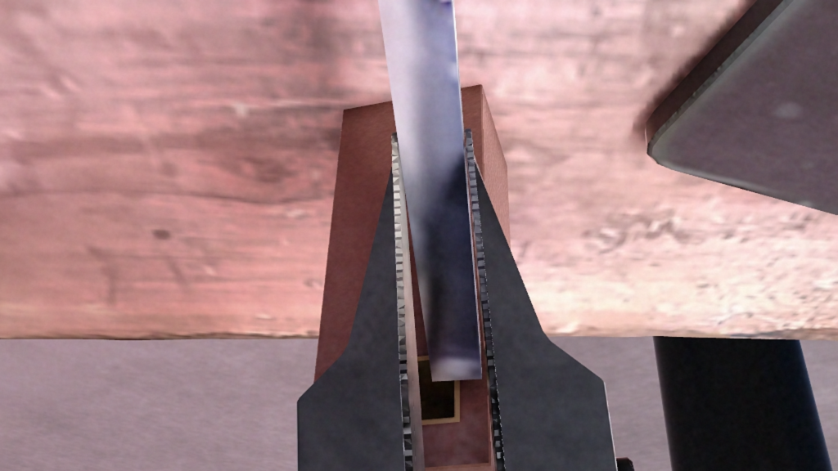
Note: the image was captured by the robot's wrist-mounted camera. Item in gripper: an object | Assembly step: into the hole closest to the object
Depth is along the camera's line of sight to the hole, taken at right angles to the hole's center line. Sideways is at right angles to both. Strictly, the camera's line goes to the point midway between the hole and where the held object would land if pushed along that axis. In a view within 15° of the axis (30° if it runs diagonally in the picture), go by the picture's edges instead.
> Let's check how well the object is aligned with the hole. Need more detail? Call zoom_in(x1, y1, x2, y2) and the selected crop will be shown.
zoom_in(320, 171, 620, 471)
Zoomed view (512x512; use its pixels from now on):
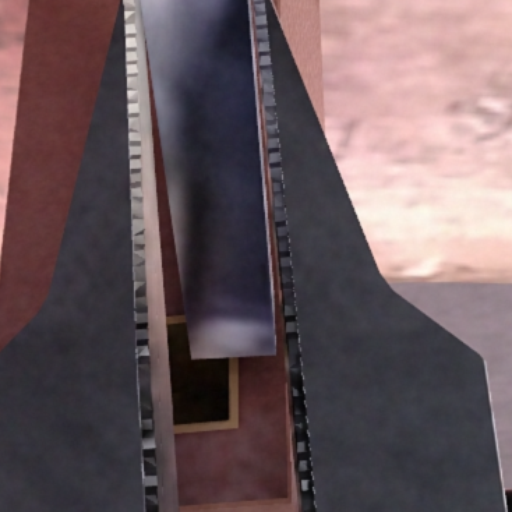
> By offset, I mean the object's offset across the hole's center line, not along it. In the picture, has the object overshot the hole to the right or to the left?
It has overshot to the right.
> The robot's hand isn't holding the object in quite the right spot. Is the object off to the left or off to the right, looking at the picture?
It's off to the right.
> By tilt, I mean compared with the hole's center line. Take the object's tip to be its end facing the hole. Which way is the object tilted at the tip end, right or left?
Left
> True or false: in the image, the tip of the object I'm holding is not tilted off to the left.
False
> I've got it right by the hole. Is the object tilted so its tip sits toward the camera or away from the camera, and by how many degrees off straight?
Tip toward the camera, 6°
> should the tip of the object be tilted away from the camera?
yes
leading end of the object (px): (233, 324)
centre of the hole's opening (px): (175, 373)
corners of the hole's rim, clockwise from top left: (124, 329), (229, 317), (229, 420), (119, 430)
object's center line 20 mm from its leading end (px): (217, 176)
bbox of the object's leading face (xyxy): [191, 290, 276, 359]
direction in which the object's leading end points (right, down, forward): [0.10, 0.74, 0.67]
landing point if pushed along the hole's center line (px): (251, 359)
